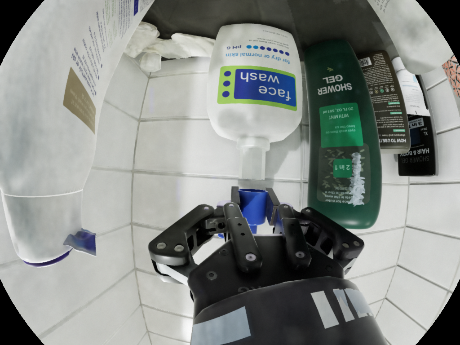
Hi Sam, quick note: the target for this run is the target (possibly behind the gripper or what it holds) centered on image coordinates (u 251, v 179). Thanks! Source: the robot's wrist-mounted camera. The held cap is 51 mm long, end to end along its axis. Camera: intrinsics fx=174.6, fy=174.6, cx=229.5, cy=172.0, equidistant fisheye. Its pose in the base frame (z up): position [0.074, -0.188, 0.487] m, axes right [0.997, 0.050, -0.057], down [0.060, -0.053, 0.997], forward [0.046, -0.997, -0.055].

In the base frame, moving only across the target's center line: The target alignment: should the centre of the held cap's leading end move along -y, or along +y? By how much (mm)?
Unclear from this view: somewhere between 9.0 mm -y and 15.0 mm +y. I'd look again from closer, or from another side.
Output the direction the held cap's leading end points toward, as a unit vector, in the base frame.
[-0.01, 0.06, -1.00]
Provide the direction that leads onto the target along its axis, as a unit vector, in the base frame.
[0.00, 0.00, -1.00]
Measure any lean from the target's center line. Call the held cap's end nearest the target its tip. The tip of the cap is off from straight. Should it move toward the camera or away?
away
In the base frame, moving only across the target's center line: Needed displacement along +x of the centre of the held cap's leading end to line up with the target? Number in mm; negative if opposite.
-1.7
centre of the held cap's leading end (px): (252, 190)
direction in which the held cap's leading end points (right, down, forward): [0.05, -1.00, 0.00]
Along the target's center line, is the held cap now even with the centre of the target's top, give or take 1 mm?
no
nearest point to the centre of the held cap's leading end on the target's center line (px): (250, 190)
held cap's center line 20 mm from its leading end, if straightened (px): (251, 210)
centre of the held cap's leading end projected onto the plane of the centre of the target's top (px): (253, 179)
